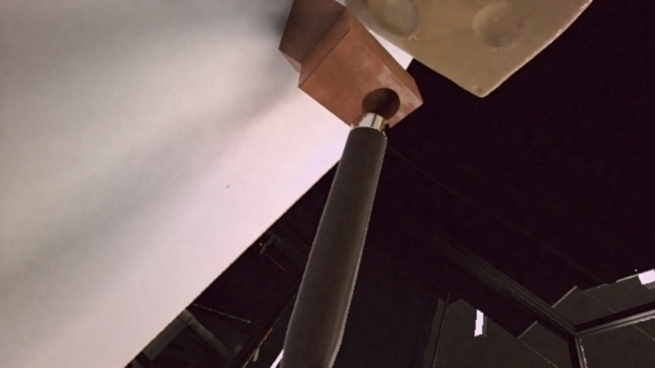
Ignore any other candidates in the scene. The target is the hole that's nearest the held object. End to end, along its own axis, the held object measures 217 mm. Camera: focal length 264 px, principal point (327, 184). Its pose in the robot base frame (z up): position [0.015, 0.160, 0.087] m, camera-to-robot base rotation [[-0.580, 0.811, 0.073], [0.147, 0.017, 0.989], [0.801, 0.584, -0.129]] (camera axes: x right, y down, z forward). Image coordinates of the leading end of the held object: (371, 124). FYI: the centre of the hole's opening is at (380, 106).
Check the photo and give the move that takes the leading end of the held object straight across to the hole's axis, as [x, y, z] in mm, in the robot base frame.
[-3.3, 1.6, 5.5]
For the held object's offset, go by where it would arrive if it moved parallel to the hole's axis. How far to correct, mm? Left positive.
-6 mm
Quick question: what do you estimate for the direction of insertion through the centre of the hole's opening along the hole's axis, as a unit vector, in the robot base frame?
[-0.58, 0.62, -0.53]
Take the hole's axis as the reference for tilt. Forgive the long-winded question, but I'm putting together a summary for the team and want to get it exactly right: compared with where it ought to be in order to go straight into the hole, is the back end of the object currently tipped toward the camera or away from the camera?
Away
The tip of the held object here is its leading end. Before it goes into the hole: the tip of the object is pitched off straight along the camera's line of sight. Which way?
Toward the lens
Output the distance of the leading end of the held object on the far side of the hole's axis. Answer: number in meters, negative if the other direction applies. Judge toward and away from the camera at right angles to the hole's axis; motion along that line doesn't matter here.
-0.003
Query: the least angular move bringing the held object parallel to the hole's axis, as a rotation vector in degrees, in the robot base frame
[-1, -14, -15]
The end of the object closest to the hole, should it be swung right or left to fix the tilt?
It should be swung left.
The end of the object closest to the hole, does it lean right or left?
It leans right.
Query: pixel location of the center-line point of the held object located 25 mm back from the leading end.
(360, 167)
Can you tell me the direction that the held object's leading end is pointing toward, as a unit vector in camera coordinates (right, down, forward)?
[0.26, -0.87, 0.42]
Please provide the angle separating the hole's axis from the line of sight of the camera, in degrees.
35
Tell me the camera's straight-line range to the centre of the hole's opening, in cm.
15.0 cm
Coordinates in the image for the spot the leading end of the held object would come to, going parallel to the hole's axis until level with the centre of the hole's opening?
(368, 104)
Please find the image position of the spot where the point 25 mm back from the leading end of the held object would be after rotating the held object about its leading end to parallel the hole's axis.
(377, 160)
